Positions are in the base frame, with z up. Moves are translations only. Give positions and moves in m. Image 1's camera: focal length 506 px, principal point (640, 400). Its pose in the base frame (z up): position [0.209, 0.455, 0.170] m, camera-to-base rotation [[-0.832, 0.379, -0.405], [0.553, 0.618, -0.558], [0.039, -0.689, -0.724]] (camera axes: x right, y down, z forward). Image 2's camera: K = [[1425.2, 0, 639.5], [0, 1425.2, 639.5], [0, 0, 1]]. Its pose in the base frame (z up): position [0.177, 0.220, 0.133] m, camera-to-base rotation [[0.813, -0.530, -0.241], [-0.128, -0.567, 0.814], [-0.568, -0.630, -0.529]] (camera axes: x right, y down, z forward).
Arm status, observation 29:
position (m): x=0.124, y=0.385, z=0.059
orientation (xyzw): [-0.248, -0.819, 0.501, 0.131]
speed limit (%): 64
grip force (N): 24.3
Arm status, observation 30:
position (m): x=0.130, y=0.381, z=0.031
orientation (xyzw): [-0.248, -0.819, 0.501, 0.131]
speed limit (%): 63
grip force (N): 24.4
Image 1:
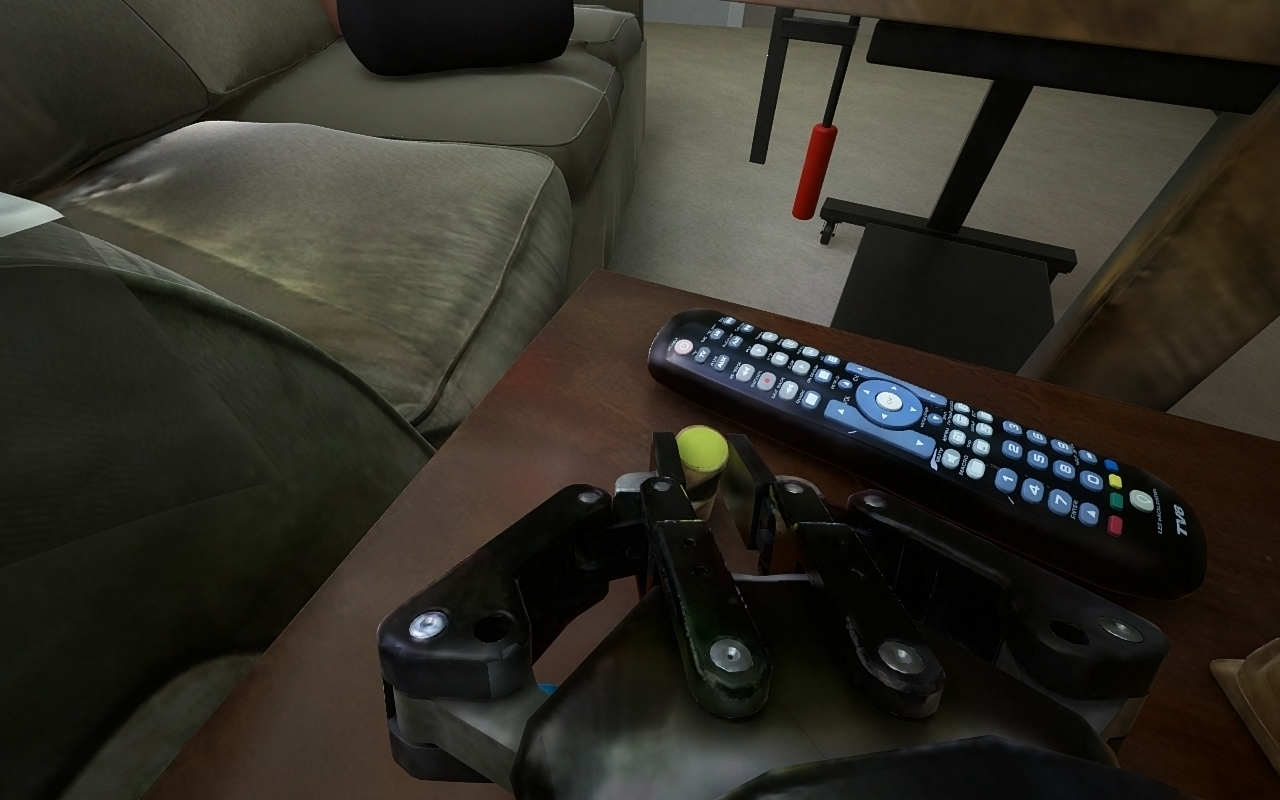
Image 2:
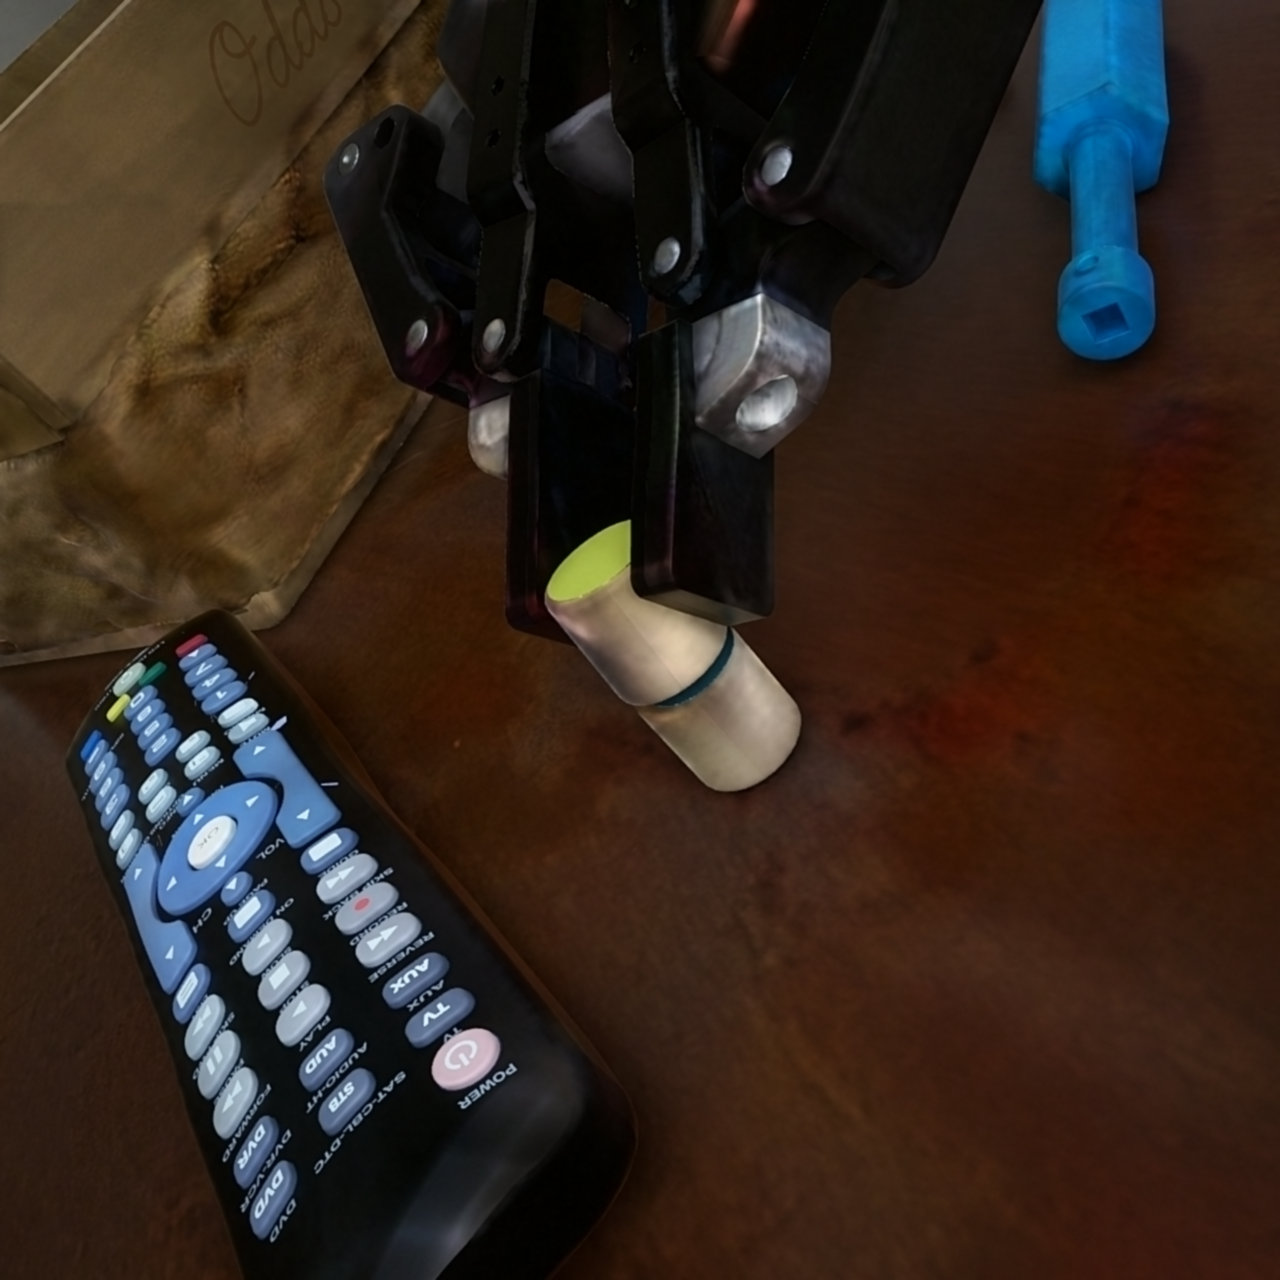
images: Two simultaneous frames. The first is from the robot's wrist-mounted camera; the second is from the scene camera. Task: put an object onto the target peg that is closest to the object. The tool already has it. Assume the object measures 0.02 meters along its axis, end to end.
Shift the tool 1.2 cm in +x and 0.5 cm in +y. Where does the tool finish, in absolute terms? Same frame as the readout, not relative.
x=0.142, y=0.386, z=0.031
